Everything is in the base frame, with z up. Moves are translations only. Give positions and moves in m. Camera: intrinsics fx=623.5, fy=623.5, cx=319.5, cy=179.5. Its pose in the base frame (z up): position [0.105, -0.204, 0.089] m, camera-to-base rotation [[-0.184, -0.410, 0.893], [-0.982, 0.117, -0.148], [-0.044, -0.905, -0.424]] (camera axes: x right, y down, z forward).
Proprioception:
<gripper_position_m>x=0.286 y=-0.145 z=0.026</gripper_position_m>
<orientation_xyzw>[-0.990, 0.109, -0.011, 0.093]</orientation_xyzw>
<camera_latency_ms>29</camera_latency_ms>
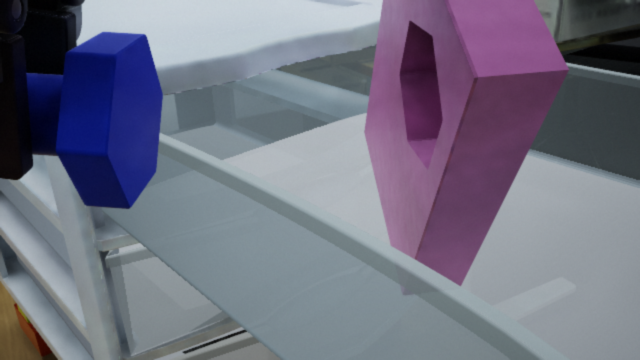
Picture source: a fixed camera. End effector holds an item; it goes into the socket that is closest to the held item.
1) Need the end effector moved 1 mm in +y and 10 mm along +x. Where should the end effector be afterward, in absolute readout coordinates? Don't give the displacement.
x=0.296 y=-0.144 z=0.026
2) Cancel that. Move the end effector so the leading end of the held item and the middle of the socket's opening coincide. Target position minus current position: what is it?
x=0.019 y=-0.089 z=-0.007
